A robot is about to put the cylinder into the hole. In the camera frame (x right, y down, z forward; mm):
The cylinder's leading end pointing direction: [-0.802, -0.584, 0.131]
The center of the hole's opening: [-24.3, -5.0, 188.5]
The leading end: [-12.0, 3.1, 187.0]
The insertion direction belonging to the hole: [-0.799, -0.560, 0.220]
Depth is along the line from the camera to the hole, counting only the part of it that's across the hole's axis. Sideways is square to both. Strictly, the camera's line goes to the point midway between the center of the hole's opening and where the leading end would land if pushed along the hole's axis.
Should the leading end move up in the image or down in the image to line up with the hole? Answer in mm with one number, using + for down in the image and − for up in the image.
0.5
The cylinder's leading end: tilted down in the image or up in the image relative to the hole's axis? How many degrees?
Up, 1 degree
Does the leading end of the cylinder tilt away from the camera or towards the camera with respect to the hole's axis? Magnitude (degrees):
Towards, 5 degrees
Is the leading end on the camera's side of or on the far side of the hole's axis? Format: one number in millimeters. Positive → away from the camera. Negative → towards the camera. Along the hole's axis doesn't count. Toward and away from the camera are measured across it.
1.9
